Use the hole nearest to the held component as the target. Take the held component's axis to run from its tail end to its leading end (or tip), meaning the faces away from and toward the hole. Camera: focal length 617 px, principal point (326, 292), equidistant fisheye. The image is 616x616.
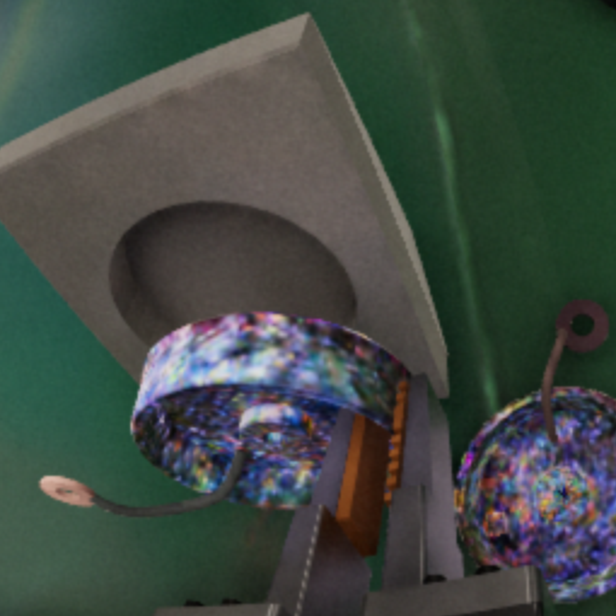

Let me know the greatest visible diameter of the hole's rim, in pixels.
252 px

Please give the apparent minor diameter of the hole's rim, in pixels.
175 px

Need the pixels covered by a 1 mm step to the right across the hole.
3.2

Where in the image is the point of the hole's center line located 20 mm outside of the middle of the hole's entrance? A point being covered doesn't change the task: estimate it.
(216, 353)

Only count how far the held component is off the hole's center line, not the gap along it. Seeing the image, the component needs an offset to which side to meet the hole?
The left

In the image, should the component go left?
Yes

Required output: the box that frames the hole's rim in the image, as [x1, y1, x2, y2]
[109, 201, 356, 382]

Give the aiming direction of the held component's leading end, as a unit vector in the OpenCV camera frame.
[0.06, -0.75, 0.66]

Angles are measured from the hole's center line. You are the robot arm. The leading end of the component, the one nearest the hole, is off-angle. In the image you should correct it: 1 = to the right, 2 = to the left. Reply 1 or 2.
1

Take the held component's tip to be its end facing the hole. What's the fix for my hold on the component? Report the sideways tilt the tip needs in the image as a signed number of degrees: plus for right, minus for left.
2°

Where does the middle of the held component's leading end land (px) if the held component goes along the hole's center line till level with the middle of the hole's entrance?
(295, 304)

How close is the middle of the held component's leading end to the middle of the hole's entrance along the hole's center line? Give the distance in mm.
34 mm

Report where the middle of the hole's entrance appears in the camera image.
(229, 305)

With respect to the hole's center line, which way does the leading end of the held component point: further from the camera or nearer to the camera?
nearer

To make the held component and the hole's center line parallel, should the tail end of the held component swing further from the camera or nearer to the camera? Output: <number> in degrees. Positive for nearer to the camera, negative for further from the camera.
4

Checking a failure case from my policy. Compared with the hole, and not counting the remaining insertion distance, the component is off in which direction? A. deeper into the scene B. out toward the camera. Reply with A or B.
B

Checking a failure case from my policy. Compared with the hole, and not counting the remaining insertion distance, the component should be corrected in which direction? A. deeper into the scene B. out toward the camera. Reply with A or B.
A

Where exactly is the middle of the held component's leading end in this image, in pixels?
(280, 393)
